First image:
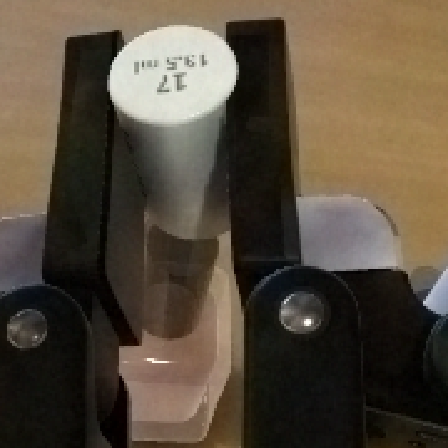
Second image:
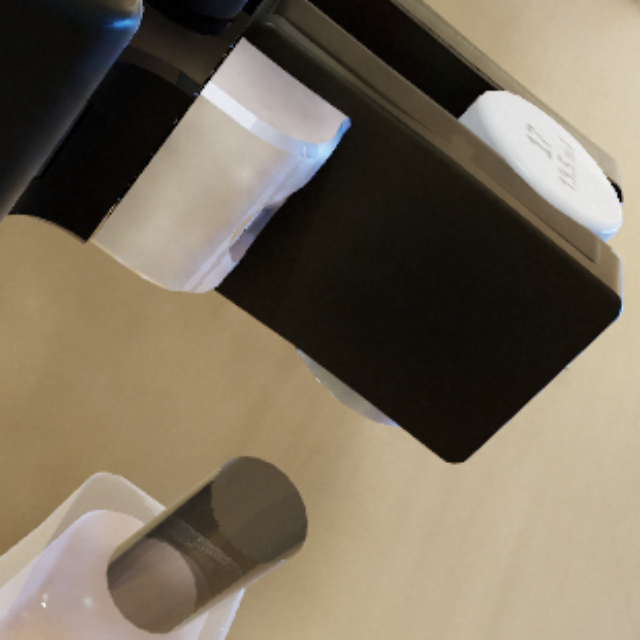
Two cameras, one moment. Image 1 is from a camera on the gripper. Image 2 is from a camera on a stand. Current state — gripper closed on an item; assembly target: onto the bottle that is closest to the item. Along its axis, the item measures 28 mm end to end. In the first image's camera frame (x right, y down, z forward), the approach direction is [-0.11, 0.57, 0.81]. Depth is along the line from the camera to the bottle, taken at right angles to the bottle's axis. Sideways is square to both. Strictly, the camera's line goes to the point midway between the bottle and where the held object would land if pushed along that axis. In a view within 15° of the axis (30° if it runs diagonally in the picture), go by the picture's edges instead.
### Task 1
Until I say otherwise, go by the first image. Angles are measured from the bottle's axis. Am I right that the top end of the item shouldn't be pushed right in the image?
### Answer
No
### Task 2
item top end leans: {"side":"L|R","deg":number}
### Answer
{"side":"L","deg":14}
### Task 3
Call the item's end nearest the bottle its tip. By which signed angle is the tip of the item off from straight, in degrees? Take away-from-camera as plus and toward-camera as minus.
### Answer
+4°
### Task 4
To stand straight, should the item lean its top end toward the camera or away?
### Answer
away
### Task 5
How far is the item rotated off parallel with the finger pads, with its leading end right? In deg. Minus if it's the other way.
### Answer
0
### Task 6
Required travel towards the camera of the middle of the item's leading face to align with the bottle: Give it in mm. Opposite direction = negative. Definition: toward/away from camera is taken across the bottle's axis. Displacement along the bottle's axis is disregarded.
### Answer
-7.2
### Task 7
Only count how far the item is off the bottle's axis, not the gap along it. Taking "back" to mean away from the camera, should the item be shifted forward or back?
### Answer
back
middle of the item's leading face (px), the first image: (199, 191)
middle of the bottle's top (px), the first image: (182, 244)
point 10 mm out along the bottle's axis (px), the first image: (189, 213)
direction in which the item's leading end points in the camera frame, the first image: [0.14, 0.55, 0.82]
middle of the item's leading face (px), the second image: (354, 357)
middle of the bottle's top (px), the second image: (260, 508)
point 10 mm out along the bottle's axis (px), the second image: (311, 473)
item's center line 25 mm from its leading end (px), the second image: (536, 176)
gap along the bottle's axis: 26.7 mm
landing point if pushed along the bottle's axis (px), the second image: (211, 468)
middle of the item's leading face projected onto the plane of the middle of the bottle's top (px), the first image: (180, 280)
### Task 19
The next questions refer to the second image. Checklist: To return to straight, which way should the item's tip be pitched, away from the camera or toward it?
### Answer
The tip should be pitched 13° away from the camera.
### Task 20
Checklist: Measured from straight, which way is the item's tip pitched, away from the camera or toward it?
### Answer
The tip is pitched 13° toward the camera.
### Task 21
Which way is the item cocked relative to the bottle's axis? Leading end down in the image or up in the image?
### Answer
down
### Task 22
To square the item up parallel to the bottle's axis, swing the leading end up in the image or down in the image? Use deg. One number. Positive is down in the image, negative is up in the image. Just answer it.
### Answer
-7
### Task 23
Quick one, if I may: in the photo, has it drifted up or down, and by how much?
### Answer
Up, 6.9 mm
